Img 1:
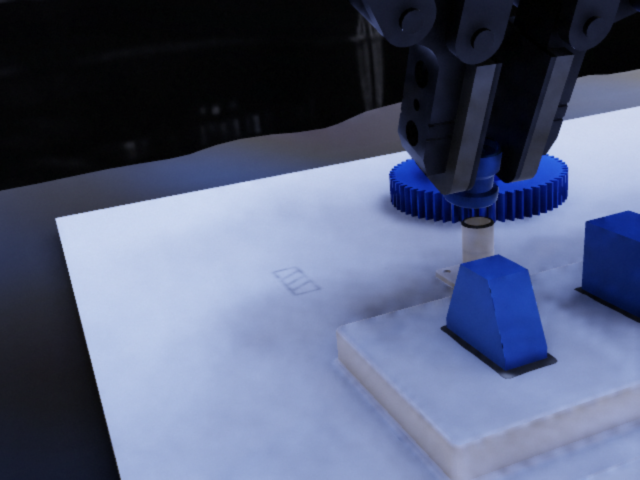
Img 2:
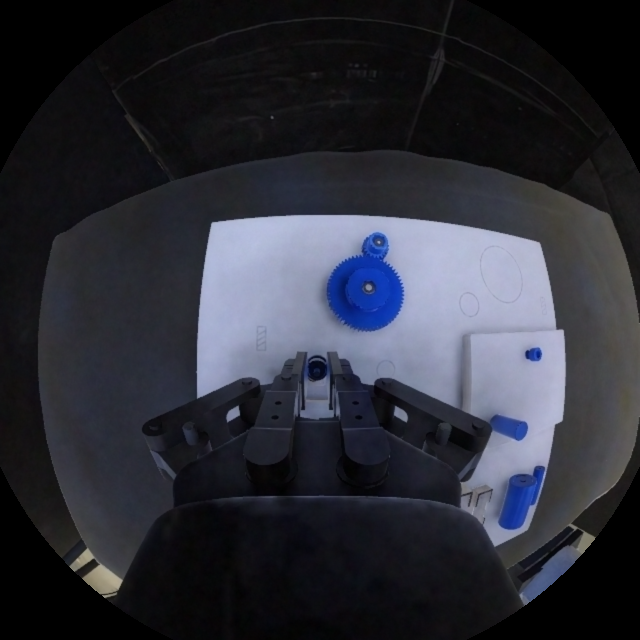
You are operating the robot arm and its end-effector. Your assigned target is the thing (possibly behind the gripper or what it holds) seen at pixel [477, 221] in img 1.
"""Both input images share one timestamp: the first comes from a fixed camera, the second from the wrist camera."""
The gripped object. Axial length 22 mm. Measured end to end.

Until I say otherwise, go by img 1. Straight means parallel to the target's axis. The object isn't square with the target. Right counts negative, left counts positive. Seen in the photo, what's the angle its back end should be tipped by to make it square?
7.5°
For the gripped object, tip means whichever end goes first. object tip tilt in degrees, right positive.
-7.5
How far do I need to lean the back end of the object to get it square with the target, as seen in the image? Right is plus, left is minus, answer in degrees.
-7.5°
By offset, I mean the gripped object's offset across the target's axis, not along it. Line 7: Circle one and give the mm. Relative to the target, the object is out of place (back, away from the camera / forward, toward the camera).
Back, away from the camera, 8.5 mm
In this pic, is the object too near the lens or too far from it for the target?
Too far
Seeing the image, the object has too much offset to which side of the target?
The left
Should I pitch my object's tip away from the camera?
No.
